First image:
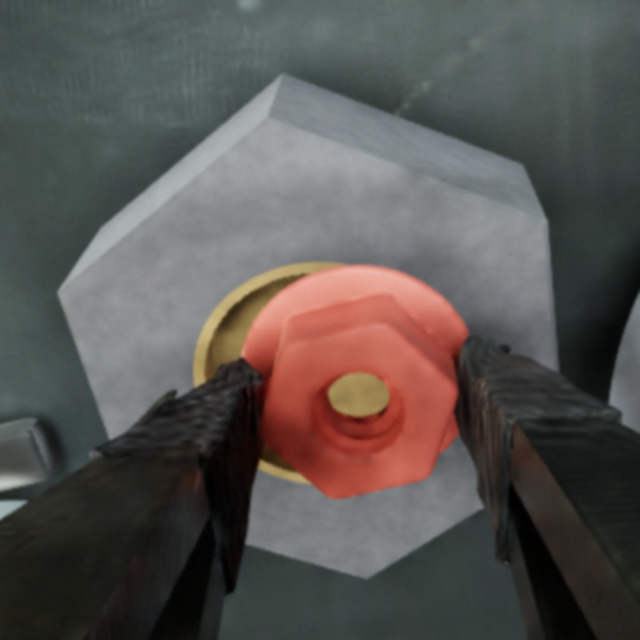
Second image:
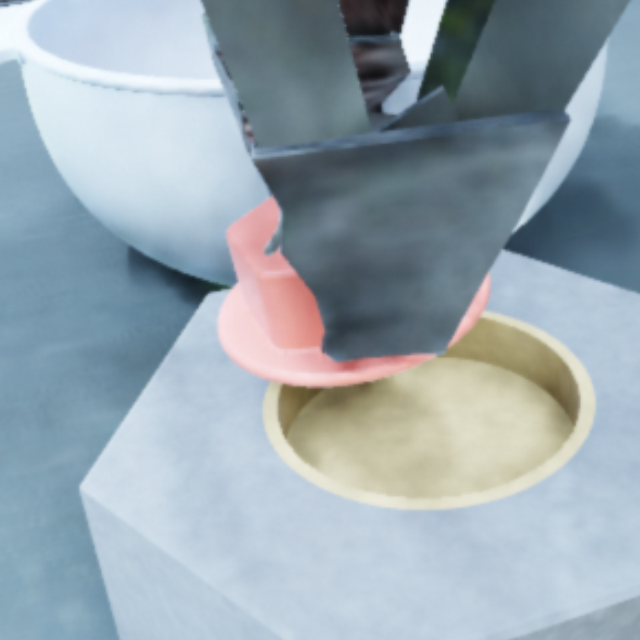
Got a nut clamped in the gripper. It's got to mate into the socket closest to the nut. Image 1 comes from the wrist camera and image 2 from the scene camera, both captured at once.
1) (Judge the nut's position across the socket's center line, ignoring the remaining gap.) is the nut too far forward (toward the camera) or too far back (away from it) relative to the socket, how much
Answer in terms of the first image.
too far forward, 8.0 mm
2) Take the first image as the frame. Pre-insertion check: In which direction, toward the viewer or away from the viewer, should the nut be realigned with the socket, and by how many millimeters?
Away from the viewer, 8.0 mm
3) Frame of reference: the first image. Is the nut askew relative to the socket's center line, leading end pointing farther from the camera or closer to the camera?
farther
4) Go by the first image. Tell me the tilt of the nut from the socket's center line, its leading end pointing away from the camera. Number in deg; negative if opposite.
7
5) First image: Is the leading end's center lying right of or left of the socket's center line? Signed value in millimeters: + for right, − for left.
5.4
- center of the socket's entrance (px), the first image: (323, 380)
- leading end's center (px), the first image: (359, 375)
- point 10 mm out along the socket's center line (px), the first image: (320, 415)
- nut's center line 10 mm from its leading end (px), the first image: (358, 405)
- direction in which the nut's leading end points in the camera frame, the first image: [-0.01, -0.36, 0.93]
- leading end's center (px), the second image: (354, 304)
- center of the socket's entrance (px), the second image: (427, 392)
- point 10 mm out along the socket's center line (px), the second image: (423, 326)
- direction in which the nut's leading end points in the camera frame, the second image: [0.18, 0.86, 0.48]
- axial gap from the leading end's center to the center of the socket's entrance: 10.9 mm
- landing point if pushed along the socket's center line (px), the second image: (360, 375)
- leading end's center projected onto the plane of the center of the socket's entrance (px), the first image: (360, 339)
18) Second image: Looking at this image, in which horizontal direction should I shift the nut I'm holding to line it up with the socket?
To the right.
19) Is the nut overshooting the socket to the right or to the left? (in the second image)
left
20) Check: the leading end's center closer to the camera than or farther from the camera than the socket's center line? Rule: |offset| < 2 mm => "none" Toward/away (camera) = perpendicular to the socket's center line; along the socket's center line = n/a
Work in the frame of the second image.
farther
